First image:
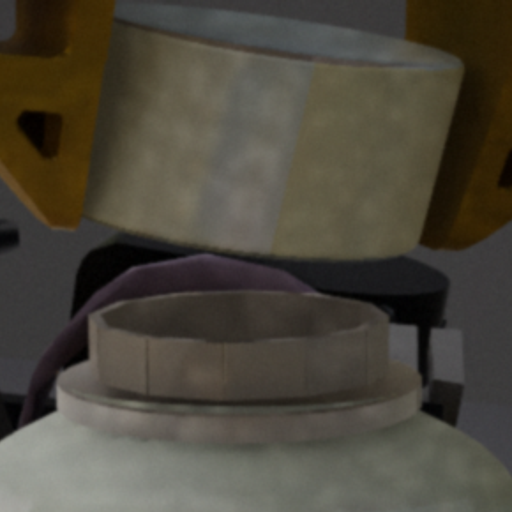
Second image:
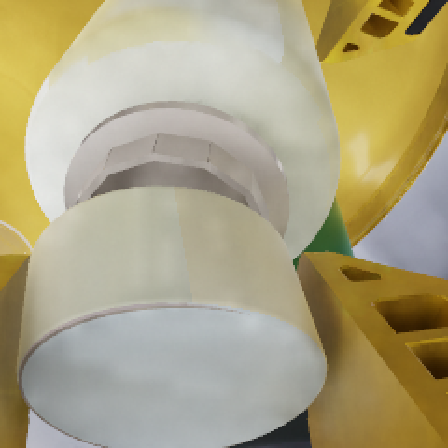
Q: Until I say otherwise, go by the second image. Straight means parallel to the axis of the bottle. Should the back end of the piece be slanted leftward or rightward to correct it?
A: It should be slanted leftward.

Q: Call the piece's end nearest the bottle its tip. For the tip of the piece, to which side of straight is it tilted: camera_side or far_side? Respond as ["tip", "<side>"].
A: ["tip", "camera_side"]
